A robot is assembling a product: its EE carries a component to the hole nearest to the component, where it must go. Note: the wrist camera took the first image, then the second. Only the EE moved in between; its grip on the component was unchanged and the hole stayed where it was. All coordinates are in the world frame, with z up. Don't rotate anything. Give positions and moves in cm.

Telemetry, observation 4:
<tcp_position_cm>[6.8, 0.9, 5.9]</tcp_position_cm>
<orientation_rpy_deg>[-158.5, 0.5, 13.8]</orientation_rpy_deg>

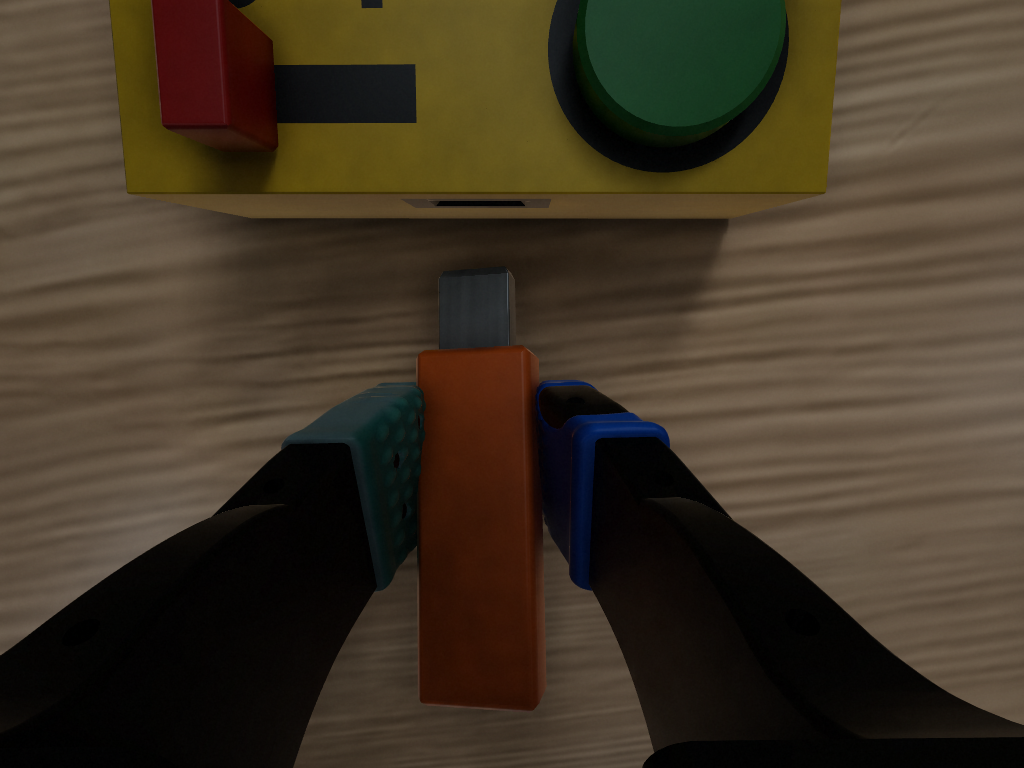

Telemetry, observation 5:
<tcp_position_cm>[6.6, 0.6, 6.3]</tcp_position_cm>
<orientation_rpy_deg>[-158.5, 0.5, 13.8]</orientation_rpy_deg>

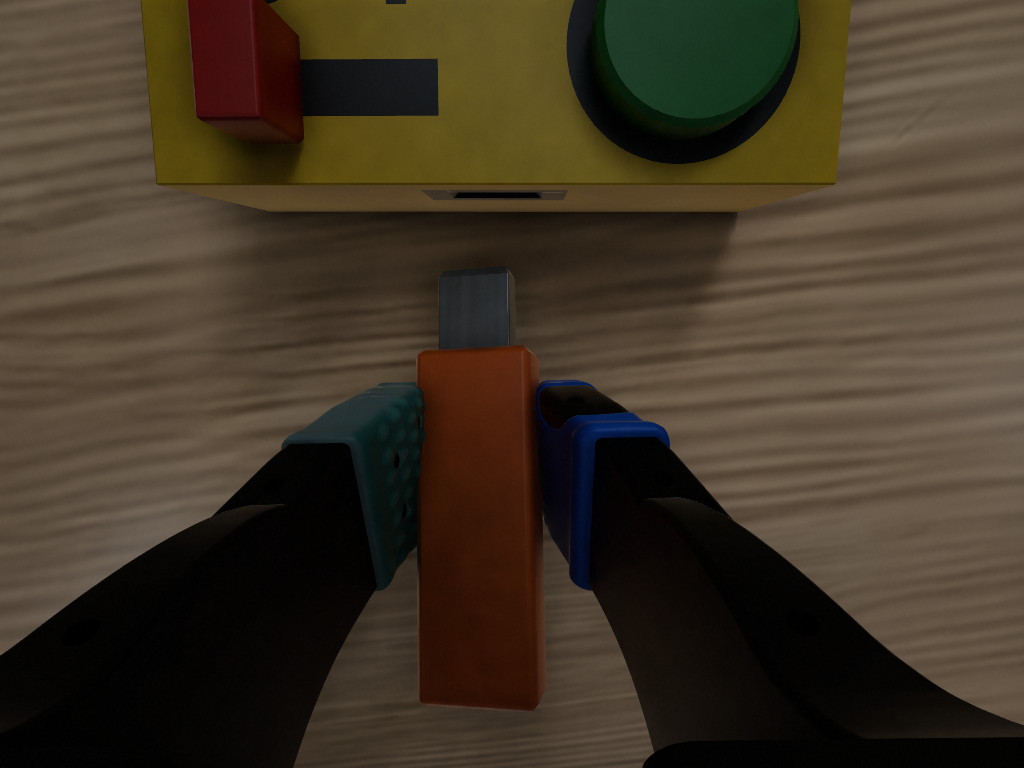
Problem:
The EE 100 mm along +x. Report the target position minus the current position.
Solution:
[10.0, 0.0, 0.0]
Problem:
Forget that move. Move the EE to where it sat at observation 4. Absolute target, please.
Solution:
[6.8, 0.9, 5.9]
